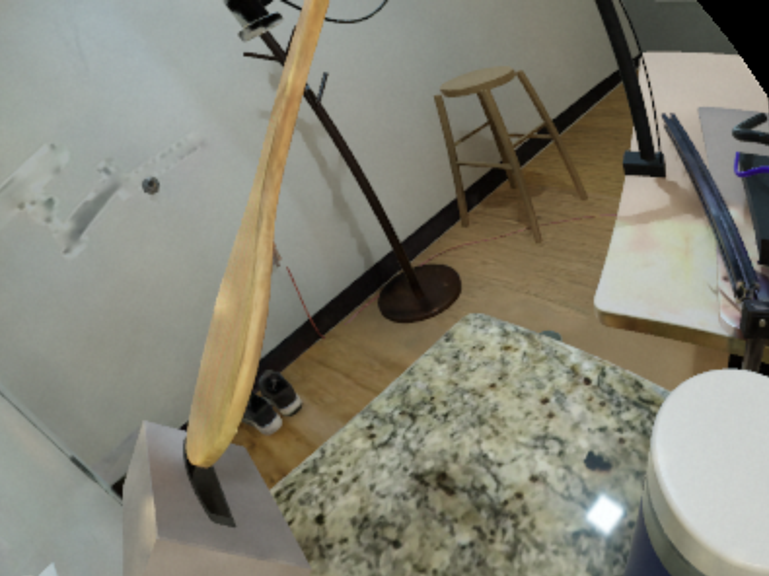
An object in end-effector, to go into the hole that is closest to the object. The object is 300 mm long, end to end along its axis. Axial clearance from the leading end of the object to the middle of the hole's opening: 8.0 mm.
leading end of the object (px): (194, 462)
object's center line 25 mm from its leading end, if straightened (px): (215, 402)
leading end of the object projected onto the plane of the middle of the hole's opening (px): (187, 480)

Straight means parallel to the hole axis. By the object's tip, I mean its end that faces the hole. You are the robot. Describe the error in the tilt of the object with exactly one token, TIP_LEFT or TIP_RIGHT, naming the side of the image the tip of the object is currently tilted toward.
TIP_RIGHT

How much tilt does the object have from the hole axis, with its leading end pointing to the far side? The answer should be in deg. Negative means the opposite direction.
-8

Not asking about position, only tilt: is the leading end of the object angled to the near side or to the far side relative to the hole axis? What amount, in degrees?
near side, 8°

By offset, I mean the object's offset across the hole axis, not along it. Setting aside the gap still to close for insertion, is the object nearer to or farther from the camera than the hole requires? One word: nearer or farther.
nearer

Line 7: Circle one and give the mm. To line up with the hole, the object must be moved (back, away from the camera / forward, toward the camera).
Back, away from the camera, 12 mm
